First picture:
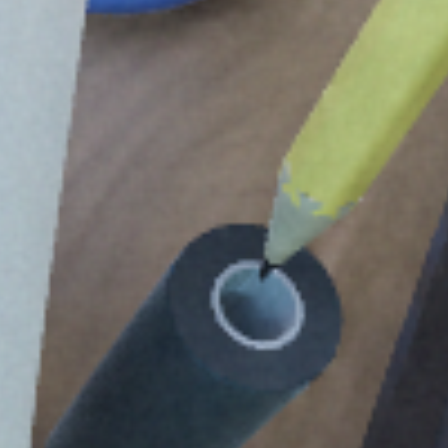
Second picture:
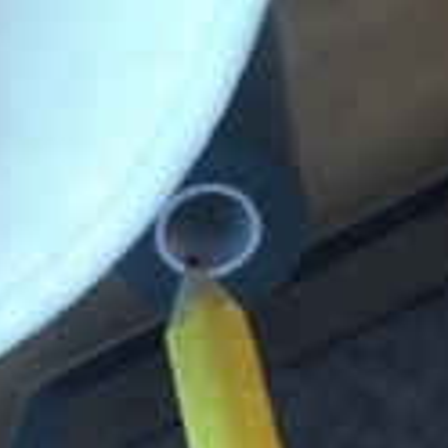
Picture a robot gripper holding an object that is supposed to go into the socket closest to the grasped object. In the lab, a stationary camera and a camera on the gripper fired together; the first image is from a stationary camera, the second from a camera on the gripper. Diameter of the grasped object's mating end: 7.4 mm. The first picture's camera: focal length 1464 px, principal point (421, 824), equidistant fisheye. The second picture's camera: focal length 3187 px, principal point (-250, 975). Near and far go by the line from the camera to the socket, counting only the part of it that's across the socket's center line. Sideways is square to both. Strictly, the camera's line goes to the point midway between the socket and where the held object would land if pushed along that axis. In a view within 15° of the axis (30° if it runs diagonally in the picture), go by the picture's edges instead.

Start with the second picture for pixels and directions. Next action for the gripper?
Swing the object's rear end 3° left and 6° away from the camera, pivoting on its leading end. Move the object 1.8 mm right and 1.6 mm away from the camera. Then slide it straight in.
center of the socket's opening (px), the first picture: (258, 304)
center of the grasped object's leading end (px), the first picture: (261, 277)
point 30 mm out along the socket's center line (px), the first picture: (395, 158)
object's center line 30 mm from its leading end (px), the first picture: (384, 83)
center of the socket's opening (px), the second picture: (207, 231)
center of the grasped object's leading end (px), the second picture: (190, 257)
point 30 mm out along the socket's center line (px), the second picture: (229, 416)
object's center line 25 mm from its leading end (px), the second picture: (220, 384)
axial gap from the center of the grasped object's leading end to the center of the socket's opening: 6.5 mm
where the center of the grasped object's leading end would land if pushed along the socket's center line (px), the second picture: (186, 219)
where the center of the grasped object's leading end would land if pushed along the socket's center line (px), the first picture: (236, 306)
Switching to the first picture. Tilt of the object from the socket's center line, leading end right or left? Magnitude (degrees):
right, 6°
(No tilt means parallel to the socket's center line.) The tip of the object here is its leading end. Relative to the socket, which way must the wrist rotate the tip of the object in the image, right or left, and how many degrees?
Left, 6 degrees
